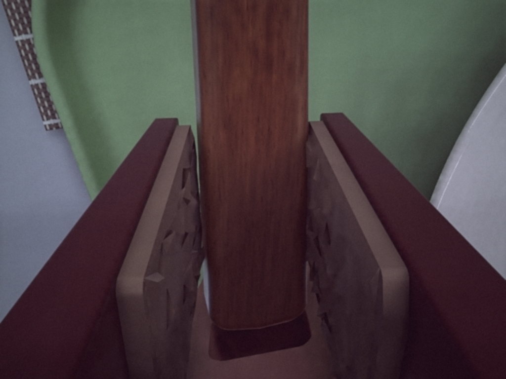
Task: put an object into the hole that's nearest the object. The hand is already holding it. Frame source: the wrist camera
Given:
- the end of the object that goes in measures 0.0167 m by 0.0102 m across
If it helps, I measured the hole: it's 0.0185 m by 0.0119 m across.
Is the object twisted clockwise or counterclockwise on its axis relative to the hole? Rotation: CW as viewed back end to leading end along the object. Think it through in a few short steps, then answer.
Across its leading end, its midline runs from (216, 322) to (294, 309)
Matched to the hole, that would run from (215, 317) to (295, 314)
So it's rolled about 11° counterclockwise
Answer: Counterclockwise

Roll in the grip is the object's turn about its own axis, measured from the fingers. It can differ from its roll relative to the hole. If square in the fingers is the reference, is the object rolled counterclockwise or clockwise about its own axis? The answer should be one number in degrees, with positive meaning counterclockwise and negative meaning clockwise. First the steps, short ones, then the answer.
Across its leading end, its midline runs from (216, 322) to (294, 309)
Square in the fingers, that would run from (215, 317) to (295, 314)
So it's rolled about 11° counterclockwise
Answer: 11

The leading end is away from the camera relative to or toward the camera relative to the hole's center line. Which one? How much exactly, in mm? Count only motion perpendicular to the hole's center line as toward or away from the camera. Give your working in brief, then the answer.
Leading end at (255, 315), hole at (258, 330)
Gap along the axis ≈ 3.9 mm
Pushed straight in, it lands at (260, 333)
Its miss has a component of 2.8 px toward the camera
Scale that way ≈ 3.65 px/mm
Offset = 2.8 / 3.65 = 0.8 mm
Answer: Toward, 0.8 mm

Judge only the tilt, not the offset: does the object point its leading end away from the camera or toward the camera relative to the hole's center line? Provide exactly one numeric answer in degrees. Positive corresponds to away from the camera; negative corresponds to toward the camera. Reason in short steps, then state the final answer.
If it were straight, the object would be seen about 53° from end-on
It's seen about 52° from end-on
Its back end leans 53 - 52 = 1° toward the camera, so its leading end points away from the camera
Answer: 1

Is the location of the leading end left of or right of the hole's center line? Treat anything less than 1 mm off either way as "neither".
neither

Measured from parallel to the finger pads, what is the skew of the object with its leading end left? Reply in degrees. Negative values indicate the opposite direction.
0

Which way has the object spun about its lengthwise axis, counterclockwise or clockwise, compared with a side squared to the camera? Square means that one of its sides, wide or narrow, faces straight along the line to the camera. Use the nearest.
Counterclockwise

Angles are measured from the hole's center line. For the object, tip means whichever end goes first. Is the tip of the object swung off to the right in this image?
No.

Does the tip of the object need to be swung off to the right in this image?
Yes.
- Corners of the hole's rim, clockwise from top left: (211, 319), (304, 300), (313, 343), (207, 364)
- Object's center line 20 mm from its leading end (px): (252, 213)
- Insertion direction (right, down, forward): [0.21, 0.90, 0.37]
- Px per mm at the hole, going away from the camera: 3.6
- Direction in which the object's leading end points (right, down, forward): [0.03, 0.92, 0.38]
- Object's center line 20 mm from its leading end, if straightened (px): (229, 215)
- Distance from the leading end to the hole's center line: 0.8 mm
